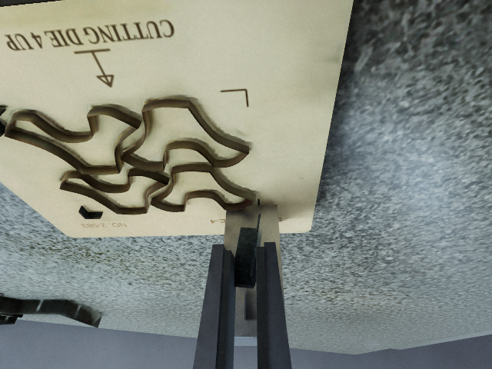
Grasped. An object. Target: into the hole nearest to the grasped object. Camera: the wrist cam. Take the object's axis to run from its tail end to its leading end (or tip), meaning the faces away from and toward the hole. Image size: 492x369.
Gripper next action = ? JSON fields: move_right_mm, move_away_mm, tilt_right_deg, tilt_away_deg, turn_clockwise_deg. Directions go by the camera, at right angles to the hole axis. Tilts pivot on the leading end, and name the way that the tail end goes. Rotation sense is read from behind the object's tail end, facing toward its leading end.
{"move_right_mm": -0.2, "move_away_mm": 3.8, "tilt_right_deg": 0, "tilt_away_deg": -1, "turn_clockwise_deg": -8}
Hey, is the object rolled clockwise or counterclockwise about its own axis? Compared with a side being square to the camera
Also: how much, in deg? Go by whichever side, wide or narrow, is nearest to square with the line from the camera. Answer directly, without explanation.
clockwise, 22 degrees
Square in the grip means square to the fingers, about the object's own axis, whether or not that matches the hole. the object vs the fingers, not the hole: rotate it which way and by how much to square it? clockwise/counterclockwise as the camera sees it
counterclockwise, 8°
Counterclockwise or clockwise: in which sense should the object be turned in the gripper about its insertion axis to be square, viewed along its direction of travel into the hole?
Counterclockwise
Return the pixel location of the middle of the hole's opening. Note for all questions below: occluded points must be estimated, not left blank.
x=256, y=292
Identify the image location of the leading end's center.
x=247, y=256
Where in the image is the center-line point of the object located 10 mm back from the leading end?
x=244, y=244
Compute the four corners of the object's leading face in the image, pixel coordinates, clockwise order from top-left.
x=240, y=228, x=262, y=229, x=255, y=289, x=230, y=286
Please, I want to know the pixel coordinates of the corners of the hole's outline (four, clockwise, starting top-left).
x=245, y=268, x=266, y=267, x=268, y=319, x=244, y=319
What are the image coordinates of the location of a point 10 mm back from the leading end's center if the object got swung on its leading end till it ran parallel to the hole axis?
x=244, y=244
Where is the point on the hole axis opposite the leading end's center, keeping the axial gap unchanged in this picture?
x=244, y=247
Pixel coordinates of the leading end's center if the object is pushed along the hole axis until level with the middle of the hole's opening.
x=258, y=298
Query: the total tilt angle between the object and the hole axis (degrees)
1 degree
